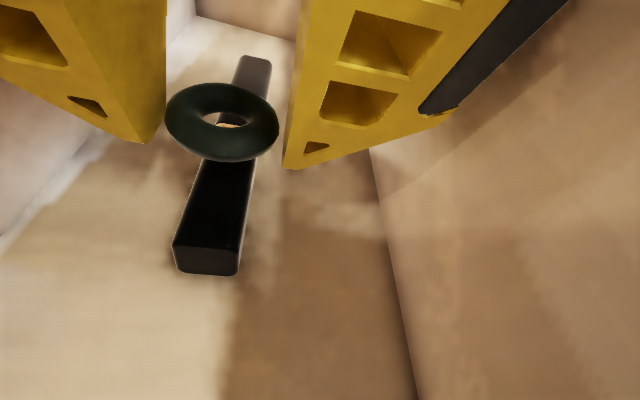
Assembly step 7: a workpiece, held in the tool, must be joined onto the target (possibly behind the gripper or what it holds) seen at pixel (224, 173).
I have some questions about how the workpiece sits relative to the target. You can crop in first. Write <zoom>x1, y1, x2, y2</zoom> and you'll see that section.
<zoom>90, 50, 330, 290</zoom>
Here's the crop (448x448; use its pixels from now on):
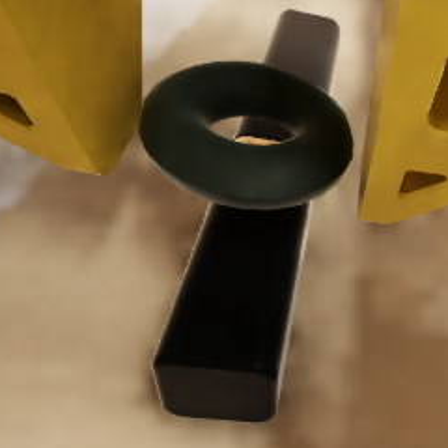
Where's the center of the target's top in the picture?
(250, 230)
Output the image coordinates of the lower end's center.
(252, 152)
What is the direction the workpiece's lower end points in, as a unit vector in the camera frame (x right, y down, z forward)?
[-0.23, 0.68, 0.70]
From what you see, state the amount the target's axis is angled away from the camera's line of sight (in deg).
46°
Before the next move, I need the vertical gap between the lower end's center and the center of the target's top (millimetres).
11 mm
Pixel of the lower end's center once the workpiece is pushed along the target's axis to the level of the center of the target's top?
(252, 215)
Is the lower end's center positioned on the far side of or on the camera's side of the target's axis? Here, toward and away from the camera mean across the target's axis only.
Far side
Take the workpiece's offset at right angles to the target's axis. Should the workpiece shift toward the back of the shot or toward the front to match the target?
Toward the front
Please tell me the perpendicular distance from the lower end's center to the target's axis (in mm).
3 mm
